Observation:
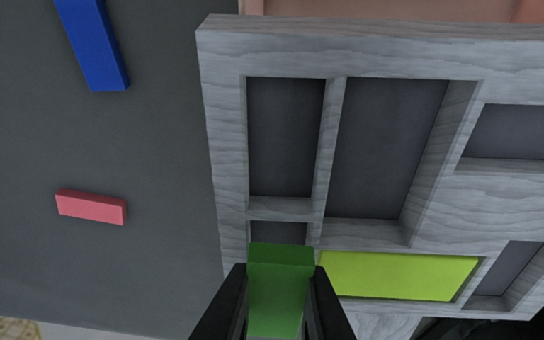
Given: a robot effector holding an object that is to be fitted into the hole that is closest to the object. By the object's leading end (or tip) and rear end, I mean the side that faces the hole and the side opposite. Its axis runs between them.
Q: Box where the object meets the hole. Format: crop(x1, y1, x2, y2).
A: crop(160, 110, 390, 340)
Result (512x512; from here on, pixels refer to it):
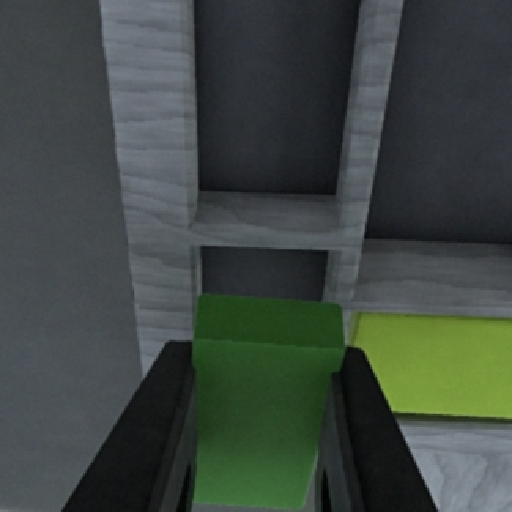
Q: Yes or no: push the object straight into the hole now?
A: No. Turn the object 3 degrees counterclockwise, as seen from its rear end. Move the object 7.1 mm away from the camera. Then guide it straight in.
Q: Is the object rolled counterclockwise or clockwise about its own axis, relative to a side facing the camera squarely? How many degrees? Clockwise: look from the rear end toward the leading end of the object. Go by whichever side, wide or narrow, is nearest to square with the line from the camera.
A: Clockwise, 4 degrees
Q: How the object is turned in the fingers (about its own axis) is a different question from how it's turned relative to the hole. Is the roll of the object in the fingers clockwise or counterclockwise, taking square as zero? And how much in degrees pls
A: Clockwise, 2 degrees
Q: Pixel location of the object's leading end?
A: (256, 388)
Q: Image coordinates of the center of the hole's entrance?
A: (260, 344)
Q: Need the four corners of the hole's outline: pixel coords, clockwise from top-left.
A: (193, 247), (339, 253), (314, 421), (198, 416)
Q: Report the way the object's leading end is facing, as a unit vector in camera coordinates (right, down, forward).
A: [0.03, -0.61, 0.79]
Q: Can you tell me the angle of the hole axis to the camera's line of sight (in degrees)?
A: 54 degrees
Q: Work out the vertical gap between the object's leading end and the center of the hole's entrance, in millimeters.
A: 13.2 mm
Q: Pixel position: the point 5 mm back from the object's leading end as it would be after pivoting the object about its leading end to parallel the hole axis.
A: (256, 419)
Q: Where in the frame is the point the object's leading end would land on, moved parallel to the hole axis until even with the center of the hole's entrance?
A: (258, 317)
